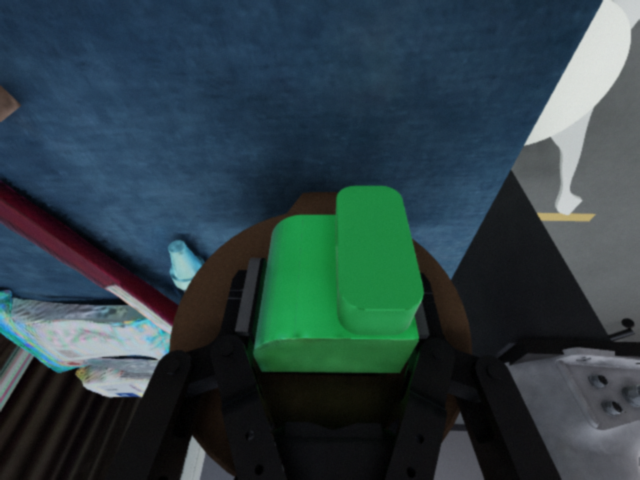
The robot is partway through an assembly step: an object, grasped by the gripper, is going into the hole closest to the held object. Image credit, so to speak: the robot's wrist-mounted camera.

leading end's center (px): (330, 309)
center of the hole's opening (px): (319, 311)
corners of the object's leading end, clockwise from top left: (276, 260), (383, 260), (400, 373), (261, 371)
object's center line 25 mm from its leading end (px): (330, 282)
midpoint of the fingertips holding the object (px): (330, 272)
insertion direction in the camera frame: [0.02, 0.64, 0.77]
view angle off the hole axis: 27°
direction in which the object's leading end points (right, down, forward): [0.02, 0.65, 0.76]
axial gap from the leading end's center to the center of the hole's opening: 2.1 mm
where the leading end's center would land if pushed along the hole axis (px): (329, 311)
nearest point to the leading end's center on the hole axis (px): (319, 309)
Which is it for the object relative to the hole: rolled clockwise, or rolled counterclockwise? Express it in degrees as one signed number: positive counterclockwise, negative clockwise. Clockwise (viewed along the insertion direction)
1
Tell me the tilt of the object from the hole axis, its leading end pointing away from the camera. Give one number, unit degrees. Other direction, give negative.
-1
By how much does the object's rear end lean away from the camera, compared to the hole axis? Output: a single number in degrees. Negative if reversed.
1
